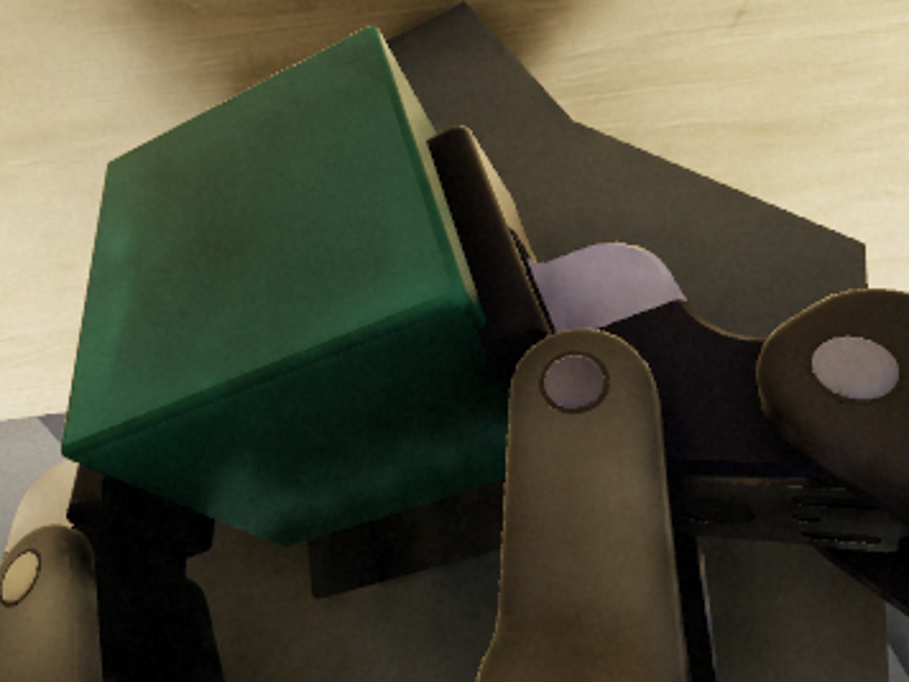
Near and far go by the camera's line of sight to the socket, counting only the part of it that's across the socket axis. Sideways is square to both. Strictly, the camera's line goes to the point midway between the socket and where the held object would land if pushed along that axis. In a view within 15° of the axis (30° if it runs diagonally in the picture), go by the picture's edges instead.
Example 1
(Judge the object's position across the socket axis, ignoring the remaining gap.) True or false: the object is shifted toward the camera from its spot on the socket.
False
